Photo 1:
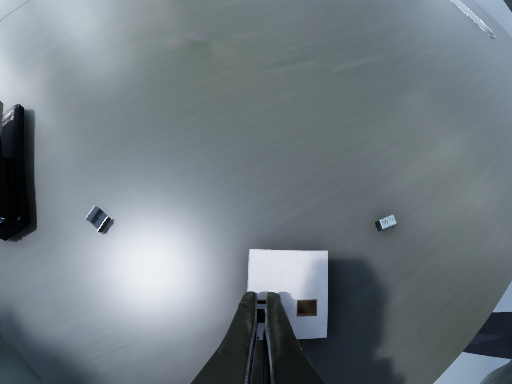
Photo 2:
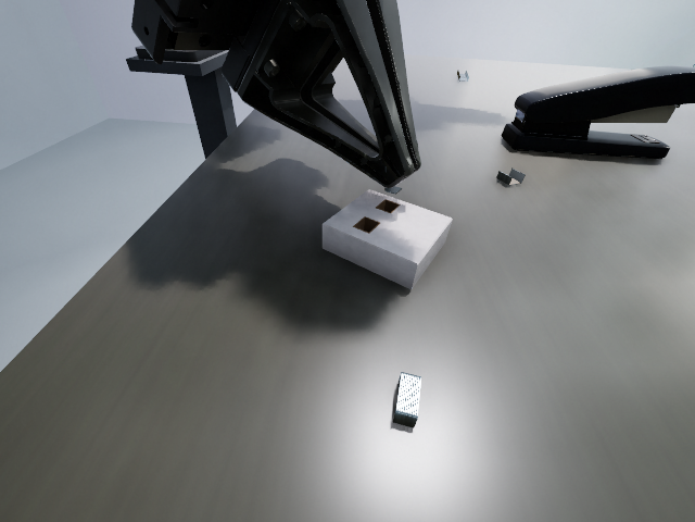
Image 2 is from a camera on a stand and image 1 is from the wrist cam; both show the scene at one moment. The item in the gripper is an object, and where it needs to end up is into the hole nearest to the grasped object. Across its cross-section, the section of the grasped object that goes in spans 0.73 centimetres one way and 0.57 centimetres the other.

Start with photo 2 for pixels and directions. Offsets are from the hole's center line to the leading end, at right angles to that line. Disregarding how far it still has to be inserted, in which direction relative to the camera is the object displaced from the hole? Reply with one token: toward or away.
away

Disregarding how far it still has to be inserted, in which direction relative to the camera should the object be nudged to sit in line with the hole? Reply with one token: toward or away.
toward

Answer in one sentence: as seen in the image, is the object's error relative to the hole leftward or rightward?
Its error is rightward.

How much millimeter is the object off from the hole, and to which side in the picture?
1.3 mm to the right
